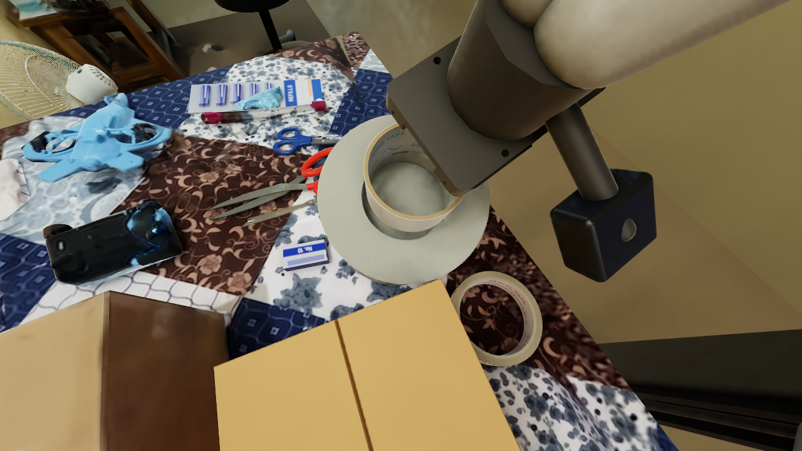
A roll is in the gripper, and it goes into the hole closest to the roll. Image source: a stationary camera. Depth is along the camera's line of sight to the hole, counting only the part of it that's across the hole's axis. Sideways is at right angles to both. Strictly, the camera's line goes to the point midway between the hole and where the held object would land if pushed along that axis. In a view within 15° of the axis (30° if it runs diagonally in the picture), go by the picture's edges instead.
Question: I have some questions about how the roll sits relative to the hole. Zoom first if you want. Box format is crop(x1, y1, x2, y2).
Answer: crop(310, 100, 510, 300)
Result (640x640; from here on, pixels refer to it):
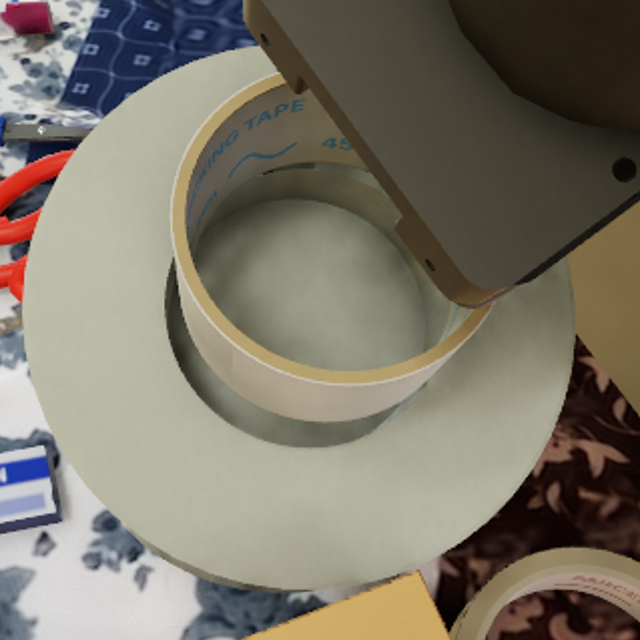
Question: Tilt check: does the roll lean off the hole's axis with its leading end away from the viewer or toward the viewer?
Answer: Toward
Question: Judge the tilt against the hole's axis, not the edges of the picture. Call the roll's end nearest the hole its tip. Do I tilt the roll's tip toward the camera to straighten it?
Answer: No.
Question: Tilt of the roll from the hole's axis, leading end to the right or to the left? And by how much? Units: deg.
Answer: 4° right
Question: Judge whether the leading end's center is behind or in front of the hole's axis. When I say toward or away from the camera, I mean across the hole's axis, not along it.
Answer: Behind
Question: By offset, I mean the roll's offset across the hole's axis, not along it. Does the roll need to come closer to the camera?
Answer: Yes.
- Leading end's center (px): [322, 282]
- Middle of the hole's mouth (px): [308, 305]
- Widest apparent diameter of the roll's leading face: 285 px
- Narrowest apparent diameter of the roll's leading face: 267 px
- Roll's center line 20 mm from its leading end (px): [331, 256]
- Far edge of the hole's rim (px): [373, 187]
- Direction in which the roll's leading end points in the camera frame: [-0.08, 0.21, 0.97]
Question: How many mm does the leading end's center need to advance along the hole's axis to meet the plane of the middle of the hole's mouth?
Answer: Hard to tell from nearly end-on: roughly 0 to 16 mm. A side view would help.
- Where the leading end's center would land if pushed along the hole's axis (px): [319, 287]
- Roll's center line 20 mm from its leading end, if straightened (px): [333, 263]
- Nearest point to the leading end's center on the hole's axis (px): [311, 300]
